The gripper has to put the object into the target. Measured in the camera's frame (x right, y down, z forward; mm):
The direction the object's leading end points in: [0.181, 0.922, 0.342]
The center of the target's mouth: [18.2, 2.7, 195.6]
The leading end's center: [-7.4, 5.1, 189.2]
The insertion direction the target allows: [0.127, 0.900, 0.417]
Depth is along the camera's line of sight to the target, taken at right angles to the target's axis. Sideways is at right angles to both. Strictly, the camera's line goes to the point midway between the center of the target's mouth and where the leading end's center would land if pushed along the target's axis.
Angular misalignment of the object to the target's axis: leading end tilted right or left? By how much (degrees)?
right, 3 degrees

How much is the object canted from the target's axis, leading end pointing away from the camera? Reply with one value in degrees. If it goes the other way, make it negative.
-5

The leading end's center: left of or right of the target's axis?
left

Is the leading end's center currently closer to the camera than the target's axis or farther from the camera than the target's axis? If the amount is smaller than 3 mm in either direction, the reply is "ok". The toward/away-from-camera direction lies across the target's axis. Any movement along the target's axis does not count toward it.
closer
